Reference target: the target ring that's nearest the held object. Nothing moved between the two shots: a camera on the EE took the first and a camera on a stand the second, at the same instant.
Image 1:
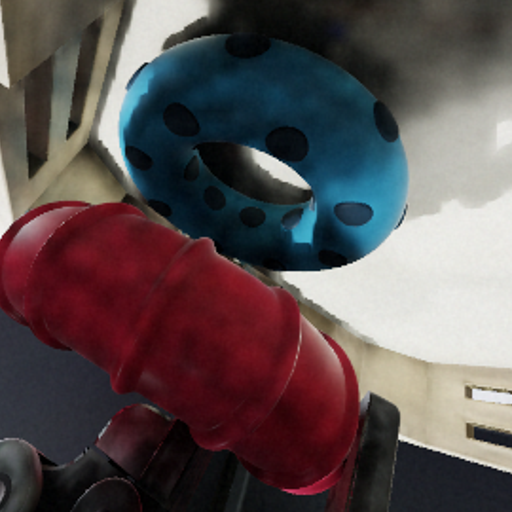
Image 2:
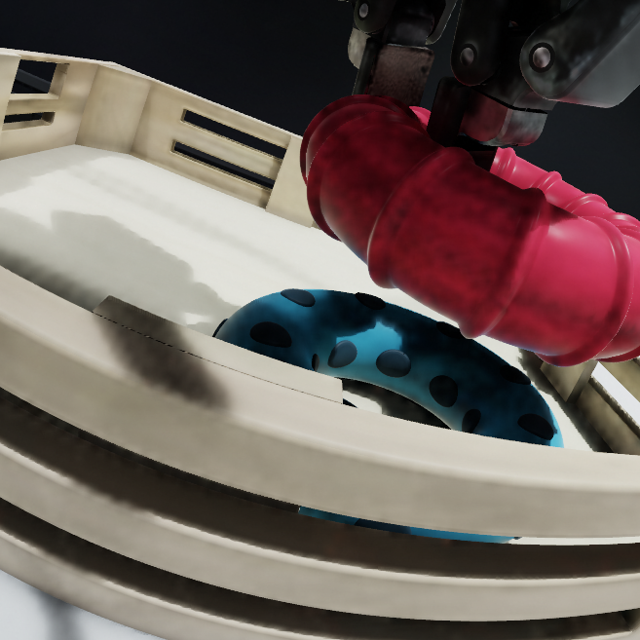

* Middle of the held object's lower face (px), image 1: [202, 295]
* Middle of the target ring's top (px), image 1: [237, 213]
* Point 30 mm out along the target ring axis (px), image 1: [198, 300]
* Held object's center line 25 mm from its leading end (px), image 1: [151, 381]
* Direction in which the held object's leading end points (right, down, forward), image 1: [0.46, -0.71, 0.53]
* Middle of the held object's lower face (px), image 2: [467, 267]
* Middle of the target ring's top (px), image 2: [411, 357]
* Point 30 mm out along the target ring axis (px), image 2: [457, 252]
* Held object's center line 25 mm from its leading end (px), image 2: [514, 177]
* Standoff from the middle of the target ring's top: 27 mm
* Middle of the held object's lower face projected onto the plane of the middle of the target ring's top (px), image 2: [427, 358]
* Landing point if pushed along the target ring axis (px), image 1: [235, 221]
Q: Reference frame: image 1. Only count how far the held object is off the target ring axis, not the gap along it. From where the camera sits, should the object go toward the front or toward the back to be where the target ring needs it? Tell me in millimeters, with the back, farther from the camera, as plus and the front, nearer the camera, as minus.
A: -5 mm
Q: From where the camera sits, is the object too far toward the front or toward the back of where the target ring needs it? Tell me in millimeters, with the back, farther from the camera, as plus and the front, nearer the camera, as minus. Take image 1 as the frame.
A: +5 mm
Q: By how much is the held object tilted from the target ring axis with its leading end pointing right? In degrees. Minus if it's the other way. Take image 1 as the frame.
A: +7
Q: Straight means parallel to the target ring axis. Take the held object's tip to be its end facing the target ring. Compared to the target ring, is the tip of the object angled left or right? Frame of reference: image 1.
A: Right.
